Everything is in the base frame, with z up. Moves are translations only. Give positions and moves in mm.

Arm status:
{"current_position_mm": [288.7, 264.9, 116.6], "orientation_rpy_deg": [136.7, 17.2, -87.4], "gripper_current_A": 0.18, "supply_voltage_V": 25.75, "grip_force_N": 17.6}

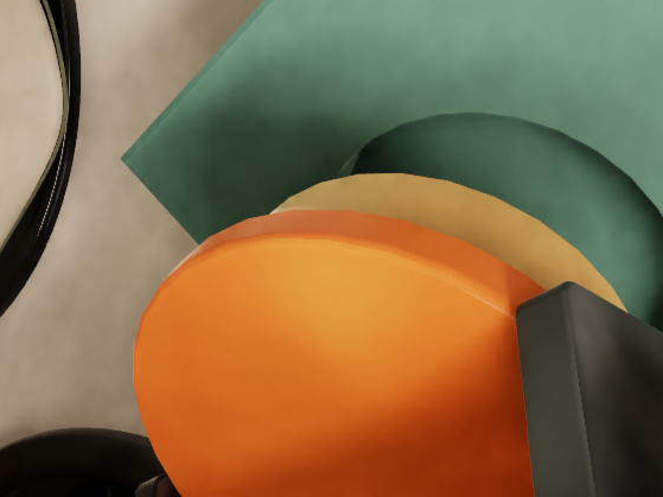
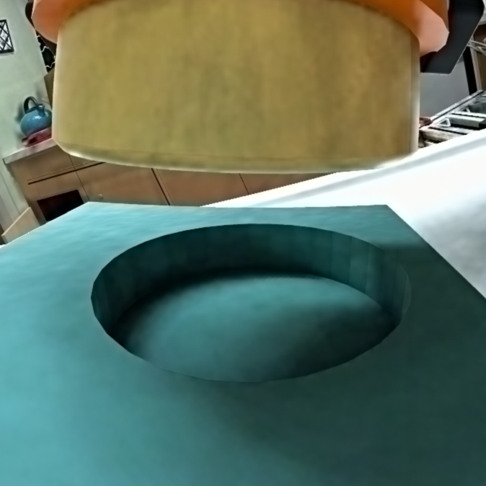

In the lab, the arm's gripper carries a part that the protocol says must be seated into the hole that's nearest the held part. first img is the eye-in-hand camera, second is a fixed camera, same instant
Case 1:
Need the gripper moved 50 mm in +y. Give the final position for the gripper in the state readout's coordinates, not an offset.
[288.7, 314.9, 116.6]
